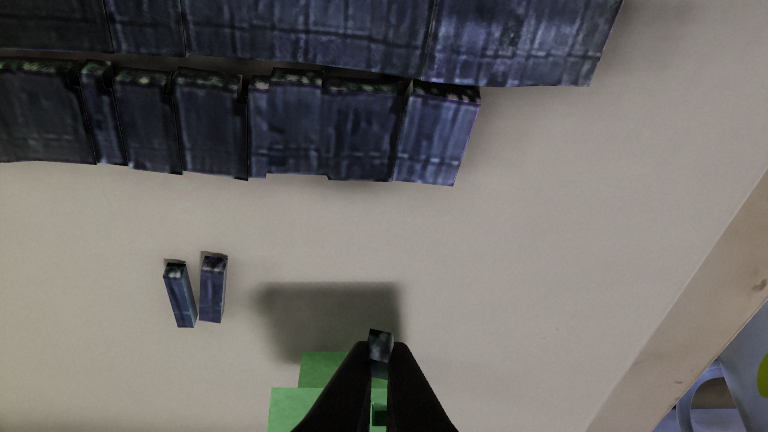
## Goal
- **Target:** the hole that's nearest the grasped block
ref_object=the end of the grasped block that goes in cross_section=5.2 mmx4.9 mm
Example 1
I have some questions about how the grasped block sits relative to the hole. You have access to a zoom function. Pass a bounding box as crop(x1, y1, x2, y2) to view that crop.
crop(280, 262, 450, 432)
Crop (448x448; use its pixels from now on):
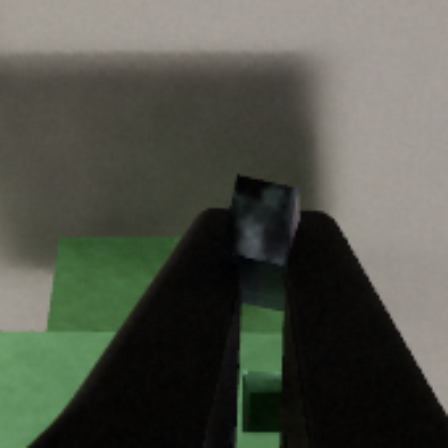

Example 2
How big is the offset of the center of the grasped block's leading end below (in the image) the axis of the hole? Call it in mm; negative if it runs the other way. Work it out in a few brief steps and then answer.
Leading end at (264, 274), hole at (272, 402)
Gap along the axis ≈ 33.1 mm
Pushed straight in, it lands at (281, 358)
Its miss has a component of 43.3 px toward the top of the picture
Scale that way ≈ 10.89 px/mm
Offset = 43.3 / 10.89 = 4.0 mm
=> -4.0

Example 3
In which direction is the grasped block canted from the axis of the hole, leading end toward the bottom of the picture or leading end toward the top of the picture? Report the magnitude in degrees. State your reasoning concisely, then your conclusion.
Leading end at (264, 274)
20 mm back along its center line: (243, 225)
If it were straight, that would be at (250, 200)
The difference has a component of 24.9 px toward the bottom of the picture
At about 15.09 px/mm, that's 24.9 / 15.09 = 1.7 mm
Its back end leans asin(1.7 / 20) = 5° that way, so its leading end points toward the top of the picture
=> Up, 5°

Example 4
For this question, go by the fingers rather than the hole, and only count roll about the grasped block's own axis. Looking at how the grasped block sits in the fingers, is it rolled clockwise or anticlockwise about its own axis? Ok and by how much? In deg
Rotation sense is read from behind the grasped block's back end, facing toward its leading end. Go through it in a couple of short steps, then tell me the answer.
Across its leading end, its midline runs from (234, 268) to (295, 280)
Square in the fingers, that would run from (233, 273) to (295, 275)
So it's rolled about 10° clockwise
=> Clockwise, 10°

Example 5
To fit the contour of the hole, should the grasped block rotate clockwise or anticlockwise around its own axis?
Anticlockwise

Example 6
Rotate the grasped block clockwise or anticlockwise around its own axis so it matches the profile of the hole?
Anticlockwise
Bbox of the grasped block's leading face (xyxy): [227, 236, 301, 313]
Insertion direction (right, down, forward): [0.04, 0.47, 0.88]
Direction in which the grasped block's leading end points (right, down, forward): [0.06, 0.39, 0.92]
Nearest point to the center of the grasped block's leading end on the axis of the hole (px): (254, 327)
